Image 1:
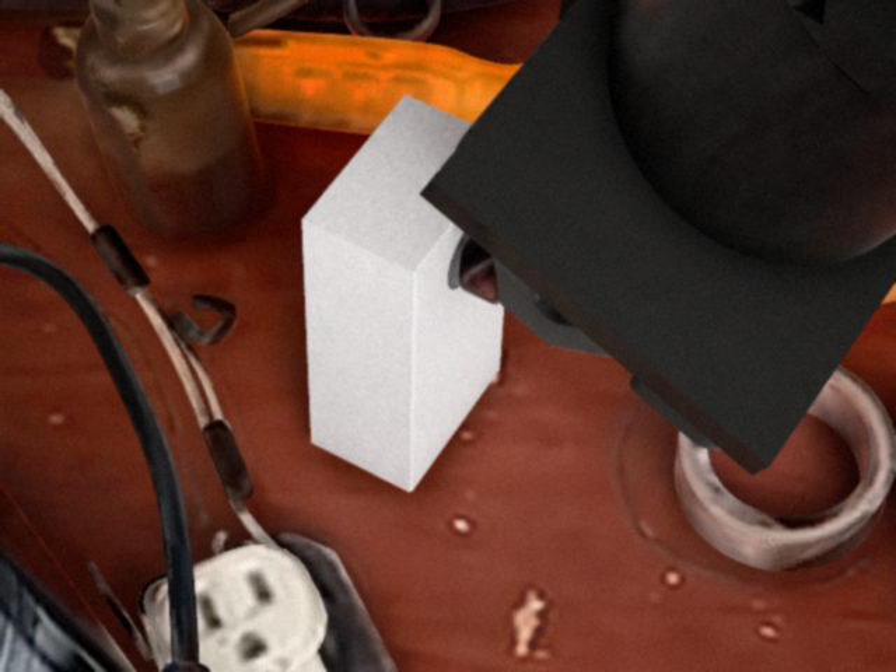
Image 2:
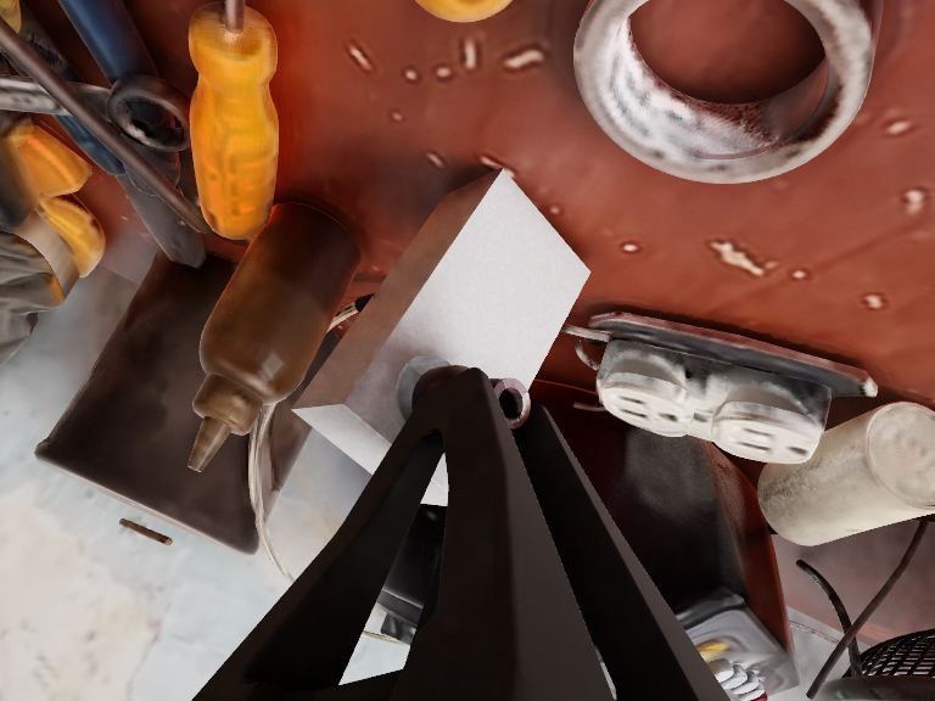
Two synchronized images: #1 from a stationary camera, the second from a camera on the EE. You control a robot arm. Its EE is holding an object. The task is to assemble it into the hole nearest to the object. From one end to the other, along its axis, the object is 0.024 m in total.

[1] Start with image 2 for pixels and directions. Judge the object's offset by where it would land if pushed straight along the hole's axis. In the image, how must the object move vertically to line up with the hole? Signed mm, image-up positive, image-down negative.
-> +1.7 mm

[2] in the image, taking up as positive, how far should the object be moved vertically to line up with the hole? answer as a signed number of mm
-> +1.7 mm

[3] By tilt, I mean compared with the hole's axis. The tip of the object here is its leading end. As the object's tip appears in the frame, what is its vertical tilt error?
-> Tip tilted up

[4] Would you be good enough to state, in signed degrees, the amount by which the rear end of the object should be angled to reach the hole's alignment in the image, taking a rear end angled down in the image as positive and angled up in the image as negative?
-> -4°
